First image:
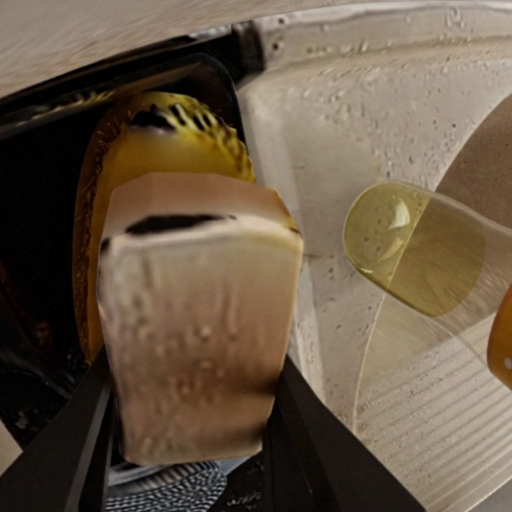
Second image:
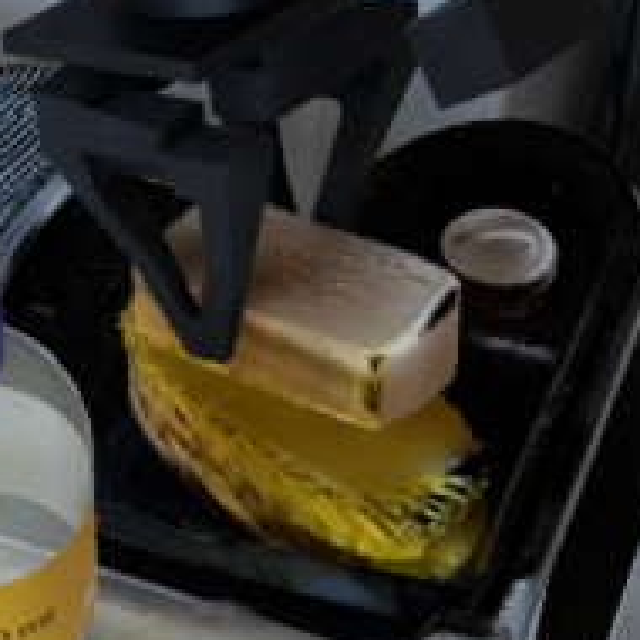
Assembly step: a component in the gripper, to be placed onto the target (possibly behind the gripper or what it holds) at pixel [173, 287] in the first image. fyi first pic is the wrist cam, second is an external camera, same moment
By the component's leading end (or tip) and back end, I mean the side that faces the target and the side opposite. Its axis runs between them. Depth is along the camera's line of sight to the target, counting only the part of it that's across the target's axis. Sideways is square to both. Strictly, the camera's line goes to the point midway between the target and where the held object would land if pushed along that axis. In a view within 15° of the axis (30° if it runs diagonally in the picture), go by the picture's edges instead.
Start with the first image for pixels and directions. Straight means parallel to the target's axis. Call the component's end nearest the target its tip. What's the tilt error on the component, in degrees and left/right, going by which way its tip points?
18° right
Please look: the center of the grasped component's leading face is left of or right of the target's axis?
Right
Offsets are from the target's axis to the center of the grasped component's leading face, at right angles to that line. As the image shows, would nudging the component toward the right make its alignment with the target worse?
Yes
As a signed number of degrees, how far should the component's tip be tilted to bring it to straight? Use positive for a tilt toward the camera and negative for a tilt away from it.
-3°
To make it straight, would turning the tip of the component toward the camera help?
No
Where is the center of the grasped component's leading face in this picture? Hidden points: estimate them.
(190, 306)
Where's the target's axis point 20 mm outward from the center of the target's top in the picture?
(189, 314)
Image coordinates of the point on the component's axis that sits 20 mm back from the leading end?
(191, 352)
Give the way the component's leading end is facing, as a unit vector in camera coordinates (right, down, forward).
[0.02, -0.62, 0.78]
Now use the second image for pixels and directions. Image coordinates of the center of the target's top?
(298, 382)
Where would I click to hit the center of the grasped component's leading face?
(300, 349)
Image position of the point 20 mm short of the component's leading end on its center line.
(301, 289)
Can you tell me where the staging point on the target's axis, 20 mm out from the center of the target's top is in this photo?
(300, 338)
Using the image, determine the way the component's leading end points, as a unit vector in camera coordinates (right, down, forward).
[0.04, 0.80, 0.60]
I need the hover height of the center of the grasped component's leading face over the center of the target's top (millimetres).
16.8 mm
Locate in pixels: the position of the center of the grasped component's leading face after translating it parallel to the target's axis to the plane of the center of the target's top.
(298, 386)
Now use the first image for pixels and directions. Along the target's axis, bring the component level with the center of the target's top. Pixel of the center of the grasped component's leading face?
(176, 284)
